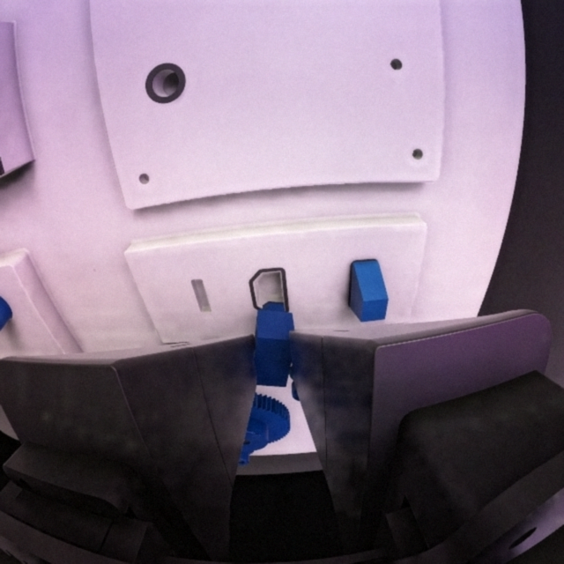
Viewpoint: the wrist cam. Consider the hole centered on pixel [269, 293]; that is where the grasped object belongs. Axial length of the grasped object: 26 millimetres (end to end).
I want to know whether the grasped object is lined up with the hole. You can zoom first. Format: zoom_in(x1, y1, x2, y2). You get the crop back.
zoom_in(220, 250, 370, 400)
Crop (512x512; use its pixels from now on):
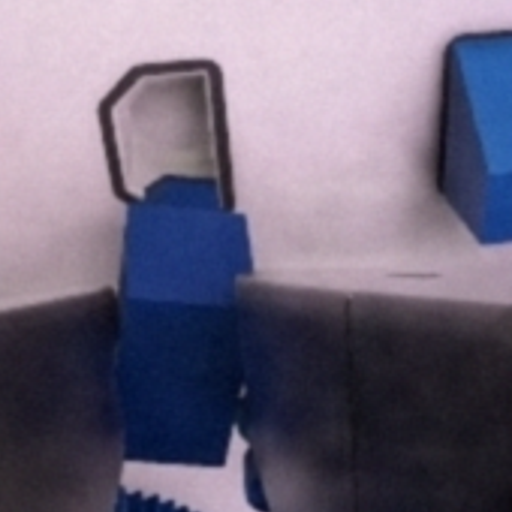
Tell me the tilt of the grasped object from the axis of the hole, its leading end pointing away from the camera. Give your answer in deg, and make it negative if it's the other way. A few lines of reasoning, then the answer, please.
Leading end at [173, 236]
20 mm back along its center line: [176, 348]
If it were straight, that would be at [173, 367]
The difference has a component of 17.7 px toward the camera
At about 6.47 px/mm, that's 17.7 / 6.47 = 2.7 mm
Its tail end leans asin(2.7 / 20) = 8° that way, so its leading end points away from the camera
Answer: 8
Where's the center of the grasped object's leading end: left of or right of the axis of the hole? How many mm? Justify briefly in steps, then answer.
Leading end at [173, 236], hole at [166, 146]
Gap along the axis ≈ 4.3 mm
Pushed straight in, it lands at [172, 212]
Its miss has a component of 6.6 px right
Scale that way ≈ 8.59 px/mm
Offset = 6.6 / 8.59 = 0.8 mm
Answer: Right, 0.8 mm
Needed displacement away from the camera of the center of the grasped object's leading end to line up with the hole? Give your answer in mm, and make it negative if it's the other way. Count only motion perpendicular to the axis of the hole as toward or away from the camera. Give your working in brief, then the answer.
Leading end at [173, 236], hole at [166, 146]
Gap along the axis ≈ 4.3 mm
Pushed straight in, it lands at [172, 212]
Its miss has a component of 66.1 px away from the camera
Scale that way ≈ 6.69 px/mm
Offset = 66.1 / 6.69 = 9.9 mm
Answer: -9.9
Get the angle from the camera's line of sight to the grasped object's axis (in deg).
34°
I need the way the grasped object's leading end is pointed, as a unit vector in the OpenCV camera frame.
[-0.05, -0.45, 0.89]
